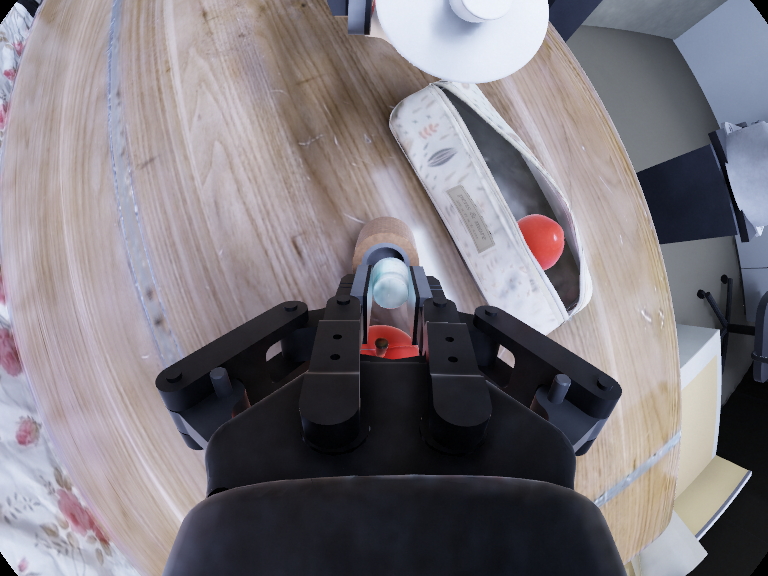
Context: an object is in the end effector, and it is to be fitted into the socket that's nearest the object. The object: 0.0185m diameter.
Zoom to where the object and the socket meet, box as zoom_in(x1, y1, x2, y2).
zoom_in(330, 210, 430, 310)
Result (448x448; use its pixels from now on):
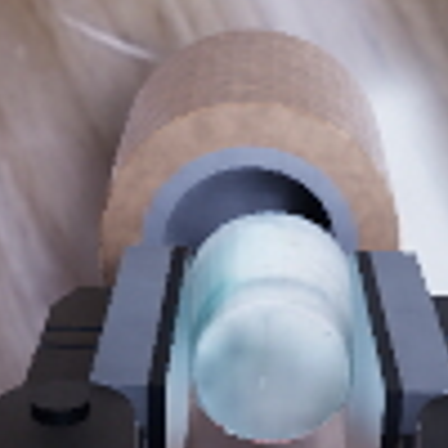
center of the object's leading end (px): [270, 290]
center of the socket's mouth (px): [249, 248]
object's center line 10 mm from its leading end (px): [270, 330]
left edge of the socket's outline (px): [162, 247]
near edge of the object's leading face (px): [271, 212]
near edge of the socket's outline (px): [250, 166]
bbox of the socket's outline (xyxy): [162, 166, 336, 326]
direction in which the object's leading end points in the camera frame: [0.01, -0.46, 0.89]
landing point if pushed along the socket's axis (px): [270, 273]
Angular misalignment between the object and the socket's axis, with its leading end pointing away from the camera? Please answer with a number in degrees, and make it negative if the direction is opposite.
0
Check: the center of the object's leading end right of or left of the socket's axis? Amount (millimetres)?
2.4 mm right
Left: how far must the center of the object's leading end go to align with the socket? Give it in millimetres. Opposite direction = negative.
2.4
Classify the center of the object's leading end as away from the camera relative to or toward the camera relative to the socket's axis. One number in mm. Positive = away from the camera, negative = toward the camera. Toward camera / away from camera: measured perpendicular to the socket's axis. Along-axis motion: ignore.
3.0
